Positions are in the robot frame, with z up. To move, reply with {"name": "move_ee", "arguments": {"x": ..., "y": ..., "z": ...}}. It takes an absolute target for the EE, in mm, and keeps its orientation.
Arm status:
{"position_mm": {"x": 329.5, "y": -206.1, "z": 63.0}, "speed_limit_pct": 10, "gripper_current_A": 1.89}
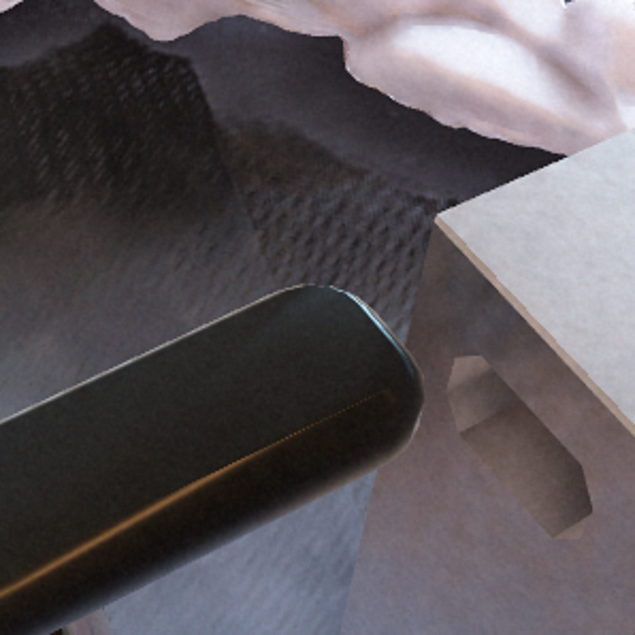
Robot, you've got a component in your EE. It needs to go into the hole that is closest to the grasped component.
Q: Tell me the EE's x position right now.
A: 329.5
